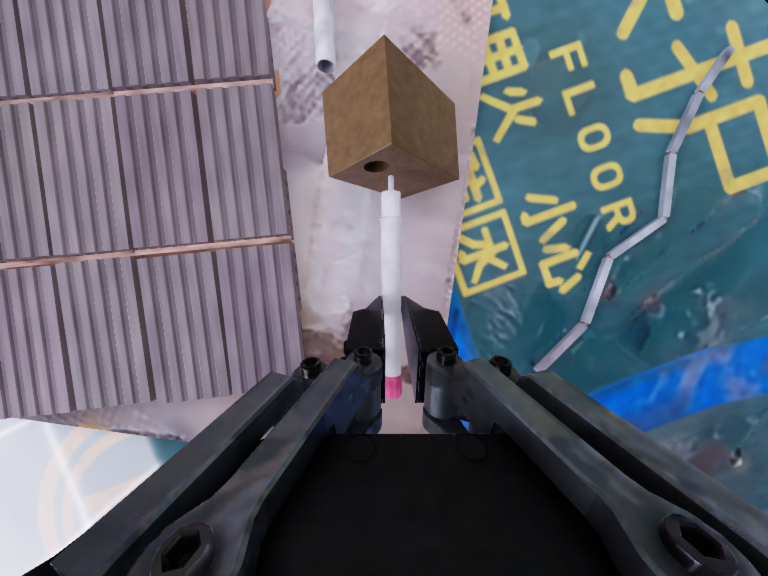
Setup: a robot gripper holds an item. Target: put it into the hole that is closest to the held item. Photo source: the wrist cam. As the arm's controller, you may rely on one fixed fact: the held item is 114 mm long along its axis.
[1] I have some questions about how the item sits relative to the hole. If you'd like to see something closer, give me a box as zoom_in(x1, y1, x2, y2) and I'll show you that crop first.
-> zoom_in(320, 140, 470, 290)
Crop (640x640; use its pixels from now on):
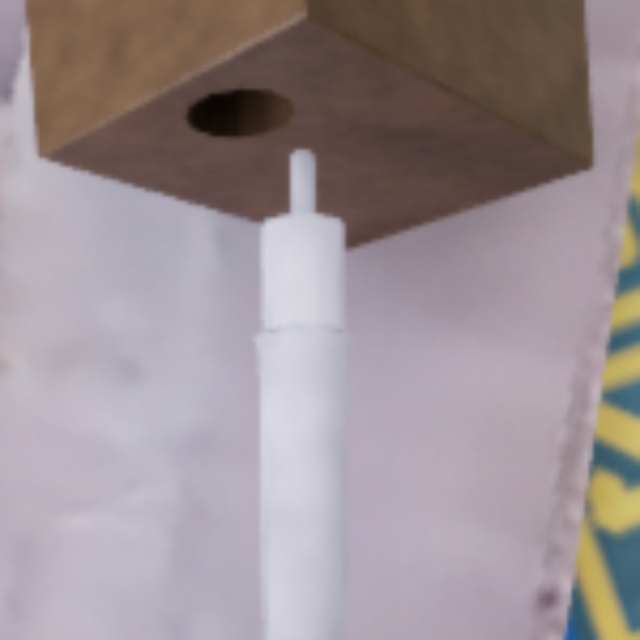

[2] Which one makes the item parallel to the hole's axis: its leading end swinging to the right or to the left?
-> Left

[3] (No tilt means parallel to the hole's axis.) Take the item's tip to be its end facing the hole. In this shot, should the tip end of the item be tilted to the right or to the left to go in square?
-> It should be tilted to the left.

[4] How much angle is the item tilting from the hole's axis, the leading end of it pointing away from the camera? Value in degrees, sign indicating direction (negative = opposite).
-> -5

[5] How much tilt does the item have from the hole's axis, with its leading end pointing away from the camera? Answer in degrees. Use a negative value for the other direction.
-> -5

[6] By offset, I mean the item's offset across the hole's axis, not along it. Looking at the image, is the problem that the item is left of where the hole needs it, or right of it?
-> It's right of it.

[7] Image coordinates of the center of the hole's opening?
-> [240, 114]

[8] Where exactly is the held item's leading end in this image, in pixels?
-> [302, 149]

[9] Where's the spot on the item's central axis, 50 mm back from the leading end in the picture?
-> [304, 581]

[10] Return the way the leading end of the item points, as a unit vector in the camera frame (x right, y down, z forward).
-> [-0.01, -0.99, -0.12]

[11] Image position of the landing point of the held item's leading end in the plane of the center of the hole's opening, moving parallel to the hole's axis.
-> [299, 116]
